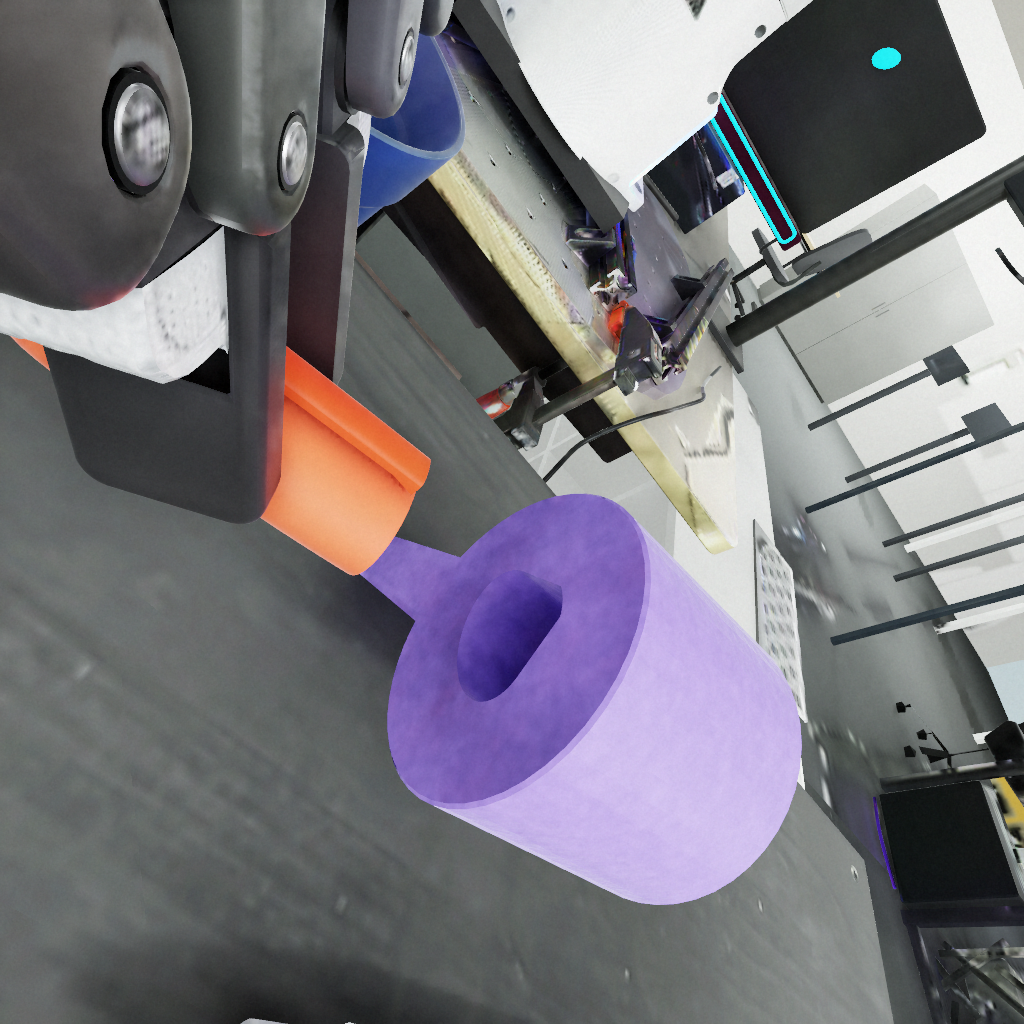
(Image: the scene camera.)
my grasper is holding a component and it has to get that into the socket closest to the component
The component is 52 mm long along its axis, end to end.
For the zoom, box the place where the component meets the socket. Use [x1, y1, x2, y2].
[230, 350, 630, 750]
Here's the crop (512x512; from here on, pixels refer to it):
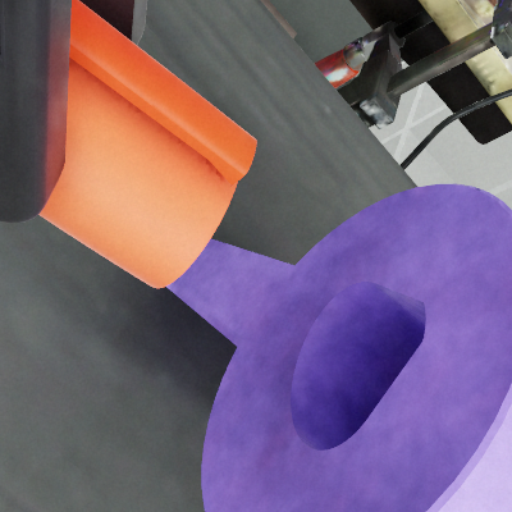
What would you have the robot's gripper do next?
Tilt the component's back end 2° toward the top of the picture and 2° nearer to the camera, pivoting on its leading end. Move the component 4 mm toward the bottom of the picture and 4 mm nearer to the camera. Then slide it straight in.
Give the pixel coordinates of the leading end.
(200,208)
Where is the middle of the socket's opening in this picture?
(347,356)
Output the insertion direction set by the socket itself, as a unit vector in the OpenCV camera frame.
[0.66, 0.58, 0.48]
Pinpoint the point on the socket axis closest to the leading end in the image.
(191,242)
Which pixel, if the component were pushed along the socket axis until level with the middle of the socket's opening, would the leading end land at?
(349,322)
